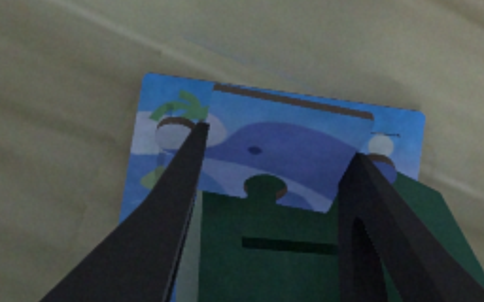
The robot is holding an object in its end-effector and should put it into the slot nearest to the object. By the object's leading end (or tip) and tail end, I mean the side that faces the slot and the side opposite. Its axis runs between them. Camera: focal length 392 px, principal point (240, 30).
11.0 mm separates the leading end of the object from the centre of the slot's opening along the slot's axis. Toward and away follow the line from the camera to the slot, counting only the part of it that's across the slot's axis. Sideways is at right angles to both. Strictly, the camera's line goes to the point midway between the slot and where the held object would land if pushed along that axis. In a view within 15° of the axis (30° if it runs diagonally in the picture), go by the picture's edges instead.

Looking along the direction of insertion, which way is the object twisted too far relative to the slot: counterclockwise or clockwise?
clockwise
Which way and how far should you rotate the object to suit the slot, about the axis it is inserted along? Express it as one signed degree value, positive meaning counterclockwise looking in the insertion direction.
+6°
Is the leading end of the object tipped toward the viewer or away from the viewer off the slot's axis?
Away
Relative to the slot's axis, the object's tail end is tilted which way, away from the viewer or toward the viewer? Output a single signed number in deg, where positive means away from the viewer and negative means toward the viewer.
-4
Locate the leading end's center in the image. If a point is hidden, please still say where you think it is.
(260, 196)
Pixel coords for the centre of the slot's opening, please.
(348, 250)
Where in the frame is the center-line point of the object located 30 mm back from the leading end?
(285, 128)
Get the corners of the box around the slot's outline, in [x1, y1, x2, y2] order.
[241, 236, 449, 264]
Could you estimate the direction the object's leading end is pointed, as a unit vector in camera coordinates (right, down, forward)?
[-0.18, 0.81, 0.55]
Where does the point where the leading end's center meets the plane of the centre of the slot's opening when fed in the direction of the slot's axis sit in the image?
(252, 219)
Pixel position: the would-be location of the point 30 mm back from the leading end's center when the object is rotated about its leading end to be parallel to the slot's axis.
(287, 122)
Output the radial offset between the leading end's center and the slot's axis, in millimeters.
30.2 mm
